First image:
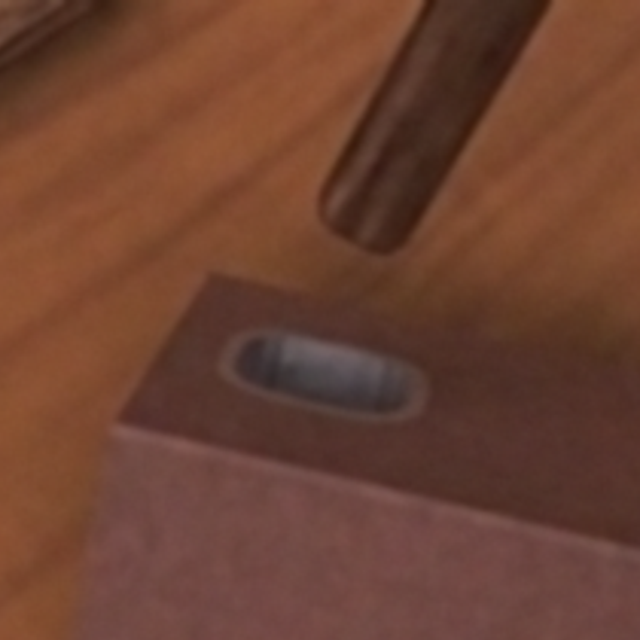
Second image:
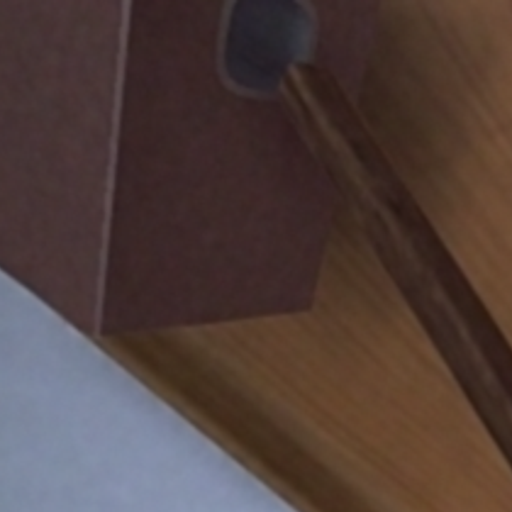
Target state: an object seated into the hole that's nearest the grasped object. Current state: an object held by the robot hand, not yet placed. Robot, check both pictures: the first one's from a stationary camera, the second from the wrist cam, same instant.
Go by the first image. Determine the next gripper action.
Swing the object's back end 16° left and 15° away from the camera, pivoting on its leading end. Shift the object 4.5 mm away from the camera. Then guide it straight in.
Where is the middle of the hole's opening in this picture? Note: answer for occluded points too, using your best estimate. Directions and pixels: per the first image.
(324, 373)
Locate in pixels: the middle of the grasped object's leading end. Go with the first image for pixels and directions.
(359, 223)
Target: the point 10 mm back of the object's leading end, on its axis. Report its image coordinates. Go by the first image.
(441, 80)
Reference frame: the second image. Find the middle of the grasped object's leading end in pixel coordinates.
(304, 83)
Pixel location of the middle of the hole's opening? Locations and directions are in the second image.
(269, 44)
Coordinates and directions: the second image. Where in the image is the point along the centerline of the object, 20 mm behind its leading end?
(384, 208)
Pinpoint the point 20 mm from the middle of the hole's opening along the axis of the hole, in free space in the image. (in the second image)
(392, 121)
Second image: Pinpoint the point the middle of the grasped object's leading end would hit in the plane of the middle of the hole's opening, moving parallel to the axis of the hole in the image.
(235, 39)
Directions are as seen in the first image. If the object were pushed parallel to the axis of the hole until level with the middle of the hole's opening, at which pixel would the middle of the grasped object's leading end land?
(319, 397)
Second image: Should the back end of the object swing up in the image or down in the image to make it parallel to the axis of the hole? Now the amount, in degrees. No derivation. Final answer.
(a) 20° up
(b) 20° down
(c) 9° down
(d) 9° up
a
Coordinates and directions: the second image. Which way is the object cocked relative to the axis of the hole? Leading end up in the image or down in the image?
up
